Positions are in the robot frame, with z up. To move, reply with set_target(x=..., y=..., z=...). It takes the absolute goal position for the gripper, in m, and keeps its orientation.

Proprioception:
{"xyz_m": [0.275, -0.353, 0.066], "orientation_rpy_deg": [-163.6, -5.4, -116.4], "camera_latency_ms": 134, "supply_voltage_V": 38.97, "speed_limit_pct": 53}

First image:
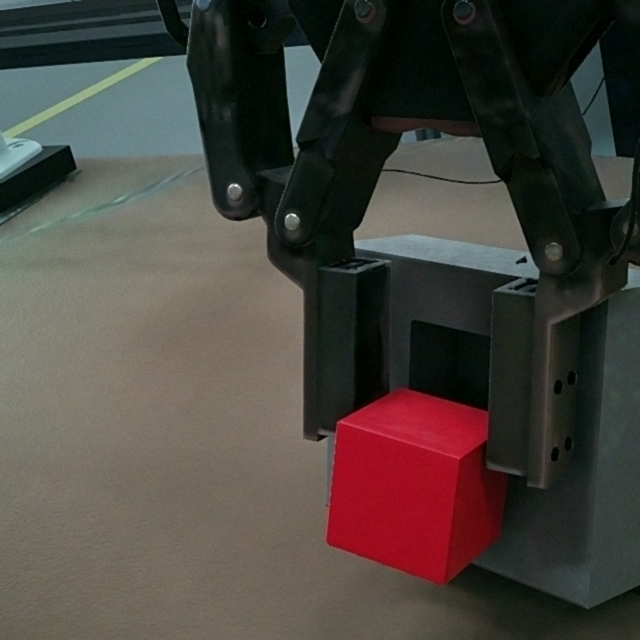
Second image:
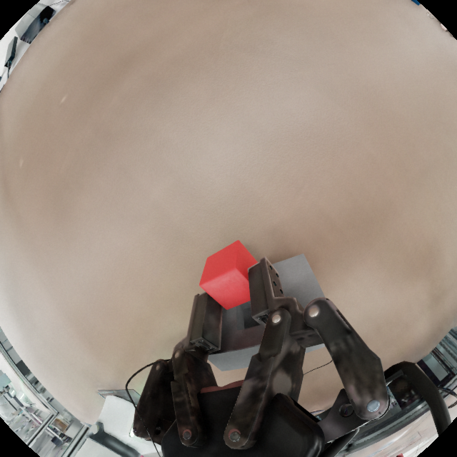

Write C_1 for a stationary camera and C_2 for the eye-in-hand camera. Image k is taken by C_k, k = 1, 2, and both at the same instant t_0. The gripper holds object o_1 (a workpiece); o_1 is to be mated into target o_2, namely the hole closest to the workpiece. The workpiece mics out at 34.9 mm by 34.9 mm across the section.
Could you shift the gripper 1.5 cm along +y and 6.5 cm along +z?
set_target(x=0.275, y=-0.338, z=0.131)
